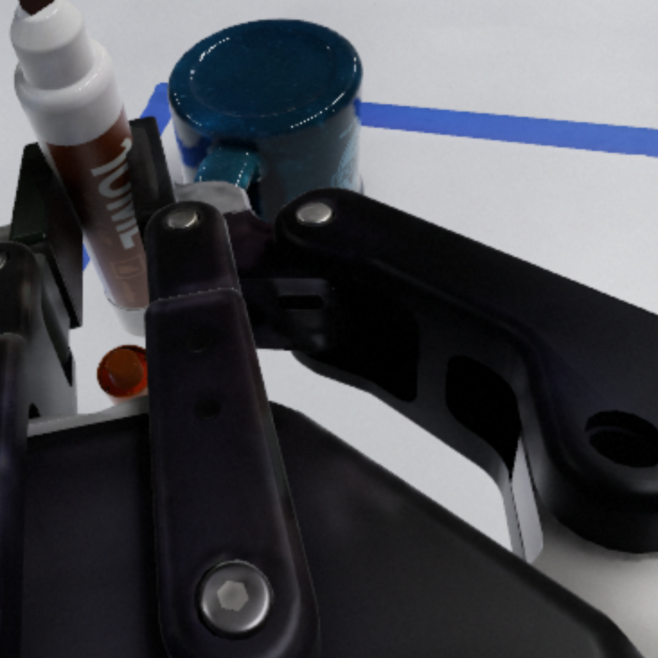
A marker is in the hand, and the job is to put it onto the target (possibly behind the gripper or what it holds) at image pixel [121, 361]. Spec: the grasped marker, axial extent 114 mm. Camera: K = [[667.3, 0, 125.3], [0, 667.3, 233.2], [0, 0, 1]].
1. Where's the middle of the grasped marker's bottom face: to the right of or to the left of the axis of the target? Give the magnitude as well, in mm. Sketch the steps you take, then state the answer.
Lower end at (146, 308), target at (121, 361)
Gap along the axis ≈ 24.0 mm
Pushed straight on, it lands at (162, 353)
Its miss has a component of 40.9 px to the right
Scale that way ≈ 3.25 px/mm
Offset = 40.9 / 3.25 = 12.6 mm
=> 12.6 mm right
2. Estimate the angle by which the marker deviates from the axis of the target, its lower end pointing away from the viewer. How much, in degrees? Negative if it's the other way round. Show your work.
If it were straight, the marker would be seen about 37° from end-on
It's seen about 28° from end-on
Its upper end leans 37 - 28 = 9° toward the viewer, so its lower end points away from the viewer
=> +9
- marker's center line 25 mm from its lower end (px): (130, 263)
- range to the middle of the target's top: 21.0 cm
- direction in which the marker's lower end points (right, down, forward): [0.19, 0.54, 0.82]
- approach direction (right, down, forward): [0.22, 0.65, 0.73]
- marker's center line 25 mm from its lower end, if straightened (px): (127, 252)
